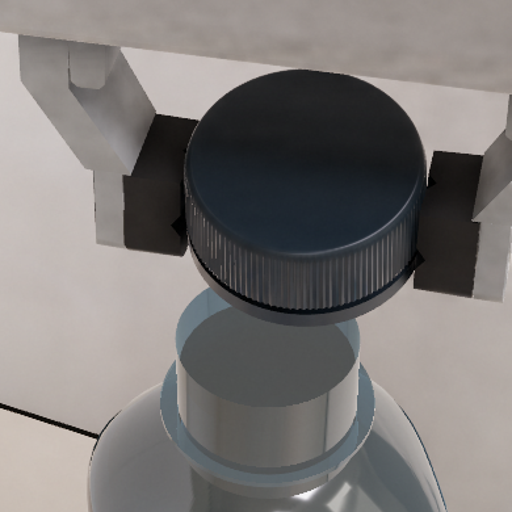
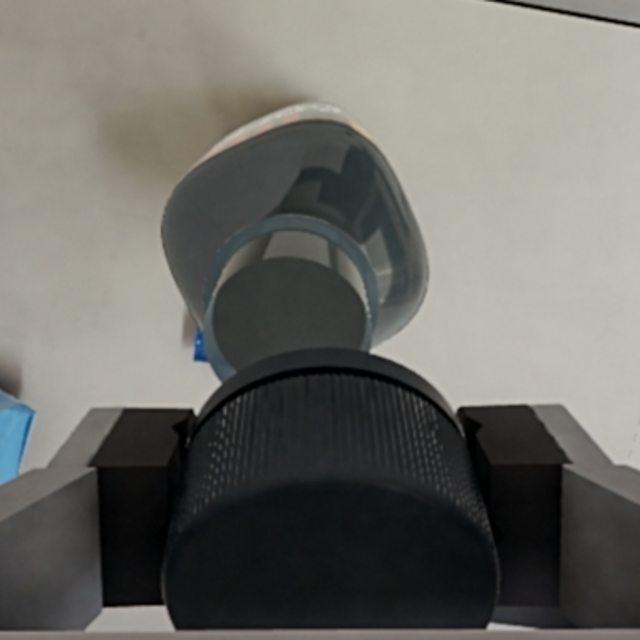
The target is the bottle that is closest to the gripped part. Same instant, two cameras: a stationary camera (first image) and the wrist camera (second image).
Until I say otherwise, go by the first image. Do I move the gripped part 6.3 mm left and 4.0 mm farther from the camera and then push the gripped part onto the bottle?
Not yet. Swing the gripped part's rear end 10° farther from the camera, pivoting on its leading end. Then make that move, and slide it straight on.
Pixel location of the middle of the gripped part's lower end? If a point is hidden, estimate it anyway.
(305, 227)
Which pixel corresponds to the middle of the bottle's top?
(267, 337)
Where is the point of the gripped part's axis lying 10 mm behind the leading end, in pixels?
(305, 191)
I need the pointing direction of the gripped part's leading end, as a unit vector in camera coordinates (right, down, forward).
[0.09, 0.59, 0.80]
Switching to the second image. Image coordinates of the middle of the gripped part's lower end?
(325, 461)
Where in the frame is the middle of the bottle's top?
(287, 337)
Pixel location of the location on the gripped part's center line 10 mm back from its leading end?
(328, 528)
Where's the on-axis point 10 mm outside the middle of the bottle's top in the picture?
(284, 364)
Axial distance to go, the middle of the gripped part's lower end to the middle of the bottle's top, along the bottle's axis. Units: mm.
31.1 mm
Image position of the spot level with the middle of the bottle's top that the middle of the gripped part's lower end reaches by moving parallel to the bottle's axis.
(323, 350)
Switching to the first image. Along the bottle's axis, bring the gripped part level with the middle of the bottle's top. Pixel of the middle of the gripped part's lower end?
(303, 354)
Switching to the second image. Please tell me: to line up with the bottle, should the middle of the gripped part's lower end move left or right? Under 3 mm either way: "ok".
left
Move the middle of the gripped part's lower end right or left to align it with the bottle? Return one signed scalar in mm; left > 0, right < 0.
7.0
